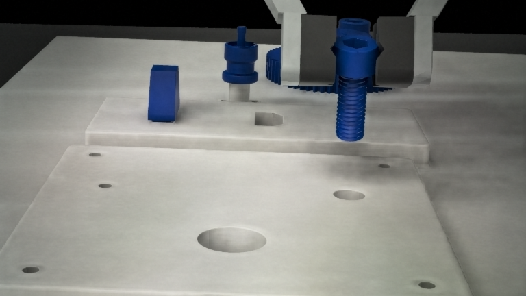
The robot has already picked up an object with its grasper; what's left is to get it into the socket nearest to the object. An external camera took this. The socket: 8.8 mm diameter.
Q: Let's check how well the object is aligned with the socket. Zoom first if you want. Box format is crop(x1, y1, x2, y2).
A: crop(210, 20, 440, 250)
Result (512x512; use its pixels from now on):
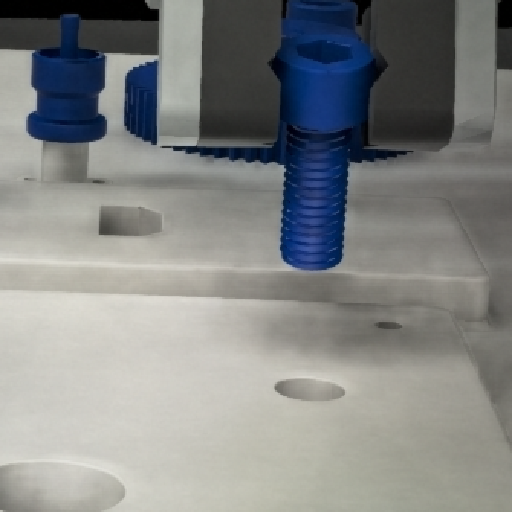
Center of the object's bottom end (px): (311, 256)
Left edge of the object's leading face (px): (278, 253)
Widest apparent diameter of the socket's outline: 70 px
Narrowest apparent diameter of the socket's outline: 22 px
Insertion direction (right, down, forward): [-0.04, 0.96, 0.28]
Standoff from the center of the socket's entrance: 16.3 mm

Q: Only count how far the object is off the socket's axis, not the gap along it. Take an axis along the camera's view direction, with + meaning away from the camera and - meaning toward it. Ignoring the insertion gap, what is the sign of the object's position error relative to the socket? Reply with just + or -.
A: +

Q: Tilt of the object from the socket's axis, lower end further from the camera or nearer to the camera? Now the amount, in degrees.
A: Further, 11.3 degrees

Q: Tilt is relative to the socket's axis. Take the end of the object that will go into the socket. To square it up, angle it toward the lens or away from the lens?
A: Toward the lens

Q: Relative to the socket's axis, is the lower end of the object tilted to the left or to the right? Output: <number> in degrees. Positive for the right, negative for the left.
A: 0.0

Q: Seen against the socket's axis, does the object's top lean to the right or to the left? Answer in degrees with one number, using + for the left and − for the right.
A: 0.0

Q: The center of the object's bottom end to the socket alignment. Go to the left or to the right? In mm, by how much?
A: Right, 1.0 mm

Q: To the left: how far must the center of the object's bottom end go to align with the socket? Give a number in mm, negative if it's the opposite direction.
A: -1.0
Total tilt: 11.3 degrees
